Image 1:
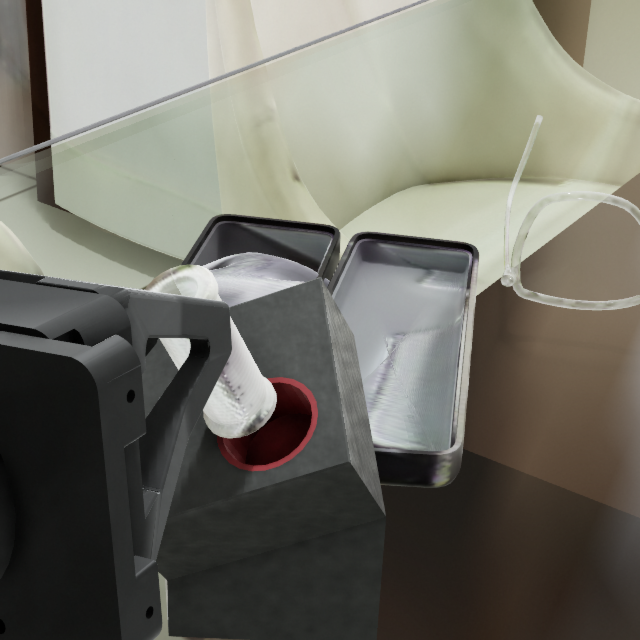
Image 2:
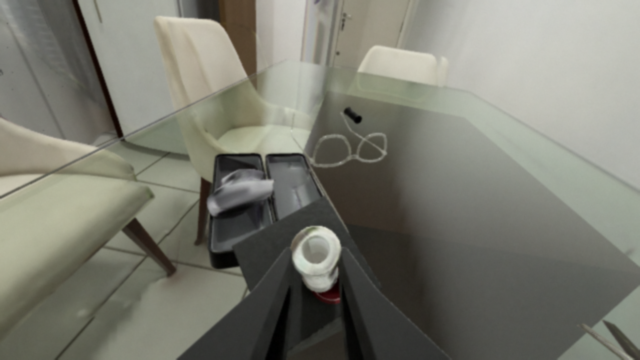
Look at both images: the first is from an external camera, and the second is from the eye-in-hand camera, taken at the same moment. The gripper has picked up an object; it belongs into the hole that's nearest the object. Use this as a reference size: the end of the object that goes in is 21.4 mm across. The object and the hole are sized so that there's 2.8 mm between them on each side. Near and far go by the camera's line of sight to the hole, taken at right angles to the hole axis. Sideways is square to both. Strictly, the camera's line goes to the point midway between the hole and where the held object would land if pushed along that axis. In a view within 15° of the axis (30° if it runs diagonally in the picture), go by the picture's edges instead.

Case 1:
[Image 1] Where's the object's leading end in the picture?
(242, 409)

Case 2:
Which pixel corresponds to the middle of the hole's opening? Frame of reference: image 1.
(266, 423)

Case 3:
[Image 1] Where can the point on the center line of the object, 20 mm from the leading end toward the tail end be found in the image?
(216, 365)

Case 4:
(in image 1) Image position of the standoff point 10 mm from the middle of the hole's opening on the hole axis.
(253, 404)

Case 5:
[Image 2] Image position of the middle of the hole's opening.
(332, 275)

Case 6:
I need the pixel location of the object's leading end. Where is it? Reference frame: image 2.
(319, 272)

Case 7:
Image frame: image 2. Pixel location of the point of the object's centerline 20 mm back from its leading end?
(318, 265)

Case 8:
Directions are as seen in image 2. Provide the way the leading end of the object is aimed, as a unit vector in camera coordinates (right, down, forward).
[0.05, 0.52, 0.86]

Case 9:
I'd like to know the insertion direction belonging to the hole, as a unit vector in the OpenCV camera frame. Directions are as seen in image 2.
[0.02, 0.43, 0.90]

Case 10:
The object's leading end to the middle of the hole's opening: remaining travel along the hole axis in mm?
3.2 mm

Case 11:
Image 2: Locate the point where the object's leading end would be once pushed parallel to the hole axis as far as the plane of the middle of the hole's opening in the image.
(320, 272)

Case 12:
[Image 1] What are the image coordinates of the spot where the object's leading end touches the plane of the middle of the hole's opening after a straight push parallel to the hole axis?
(246, 415)

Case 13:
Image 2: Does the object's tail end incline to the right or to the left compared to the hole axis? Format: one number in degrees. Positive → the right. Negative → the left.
-1.4

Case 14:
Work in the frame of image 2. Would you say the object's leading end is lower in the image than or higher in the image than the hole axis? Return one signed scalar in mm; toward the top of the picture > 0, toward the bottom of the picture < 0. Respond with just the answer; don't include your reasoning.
1.3

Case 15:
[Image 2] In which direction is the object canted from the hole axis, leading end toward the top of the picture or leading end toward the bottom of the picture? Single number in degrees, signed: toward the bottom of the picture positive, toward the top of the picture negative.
5.9

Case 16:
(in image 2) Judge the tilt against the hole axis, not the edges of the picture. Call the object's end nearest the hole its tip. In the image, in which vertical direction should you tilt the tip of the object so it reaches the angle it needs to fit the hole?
Up

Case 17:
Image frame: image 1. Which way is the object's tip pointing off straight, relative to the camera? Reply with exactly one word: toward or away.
toward

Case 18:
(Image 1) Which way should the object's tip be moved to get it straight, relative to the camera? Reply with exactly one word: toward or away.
away
